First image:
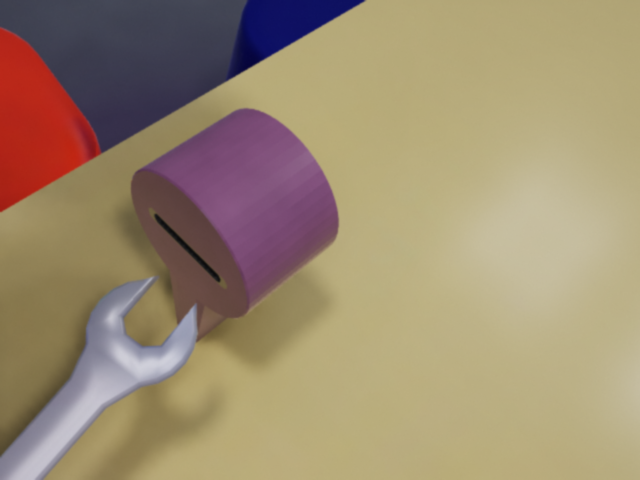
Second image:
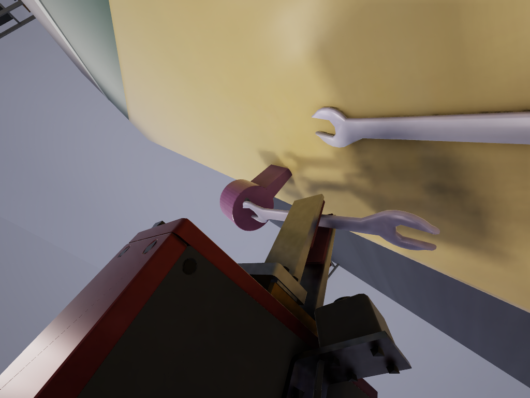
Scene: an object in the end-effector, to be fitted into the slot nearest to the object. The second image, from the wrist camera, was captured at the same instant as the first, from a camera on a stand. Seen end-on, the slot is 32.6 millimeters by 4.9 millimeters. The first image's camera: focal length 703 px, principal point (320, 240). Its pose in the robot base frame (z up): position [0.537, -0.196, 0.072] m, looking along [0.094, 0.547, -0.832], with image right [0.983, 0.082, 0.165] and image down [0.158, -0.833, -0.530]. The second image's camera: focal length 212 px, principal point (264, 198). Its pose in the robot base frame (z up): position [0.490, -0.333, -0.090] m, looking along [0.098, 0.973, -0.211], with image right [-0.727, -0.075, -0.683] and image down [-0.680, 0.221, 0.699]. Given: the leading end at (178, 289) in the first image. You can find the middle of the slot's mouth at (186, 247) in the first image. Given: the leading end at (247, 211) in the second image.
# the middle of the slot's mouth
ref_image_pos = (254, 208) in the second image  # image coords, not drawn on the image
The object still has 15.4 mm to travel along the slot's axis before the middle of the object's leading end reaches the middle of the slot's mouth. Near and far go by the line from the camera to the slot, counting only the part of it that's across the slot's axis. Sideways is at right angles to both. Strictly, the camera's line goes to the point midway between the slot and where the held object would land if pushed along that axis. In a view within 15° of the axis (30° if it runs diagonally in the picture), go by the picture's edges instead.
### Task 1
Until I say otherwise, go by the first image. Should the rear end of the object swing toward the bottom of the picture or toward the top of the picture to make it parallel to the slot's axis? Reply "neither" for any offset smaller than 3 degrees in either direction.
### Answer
Up
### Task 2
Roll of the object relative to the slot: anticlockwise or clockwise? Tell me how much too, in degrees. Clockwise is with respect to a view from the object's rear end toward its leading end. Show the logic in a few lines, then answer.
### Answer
Across its leading end, its midline runs from (157, 273) to (199, 305)
Matched to the slot, that would run from (157, 274) to (199, 305)
So it's rolled about 1° clockwise
Answer: 1 degree clockwise
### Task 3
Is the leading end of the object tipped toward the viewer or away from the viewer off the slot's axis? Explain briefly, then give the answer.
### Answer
If it were straight, the object would be seen about 73° from end-on
It's seen about 81° from end-on
Its rear end leans 81 - 73 = 8° away from the viewer, so its leading end points toward the viewer
Answer: Toward
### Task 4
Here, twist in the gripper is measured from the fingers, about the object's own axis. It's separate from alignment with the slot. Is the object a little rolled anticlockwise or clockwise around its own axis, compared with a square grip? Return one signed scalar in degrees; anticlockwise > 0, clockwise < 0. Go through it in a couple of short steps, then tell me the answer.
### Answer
Across its leading end, its midline runs from (157, 273) to (199, 305)
Square in the fingers, that would run from (157, 273) to (199, 305)
So it's rolled about 0°
Answer: 0
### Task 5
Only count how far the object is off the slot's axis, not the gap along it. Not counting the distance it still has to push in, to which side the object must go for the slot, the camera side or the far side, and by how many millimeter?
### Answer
To the far side, 15.0 mm.
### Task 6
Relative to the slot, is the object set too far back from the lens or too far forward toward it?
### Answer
Too far forward toward the lens, 15.0 mm.
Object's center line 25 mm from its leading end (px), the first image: (120, 355)
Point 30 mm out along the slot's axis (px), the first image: (110, 301)
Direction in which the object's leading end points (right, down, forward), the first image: [0.60, -0.73, 0.34]
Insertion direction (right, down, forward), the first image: [0.68, -0.55, 0.48]
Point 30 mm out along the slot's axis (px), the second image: (267, 217)
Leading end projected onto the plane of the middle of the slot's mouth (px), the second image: (241, 207)
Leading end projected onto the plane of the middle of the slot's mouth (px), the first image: (217, 260)
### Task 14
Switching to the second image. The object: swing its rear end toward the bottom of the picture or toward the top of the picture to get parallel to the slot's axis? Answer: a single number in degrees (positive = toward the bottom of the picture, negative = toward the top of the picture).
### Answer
+13
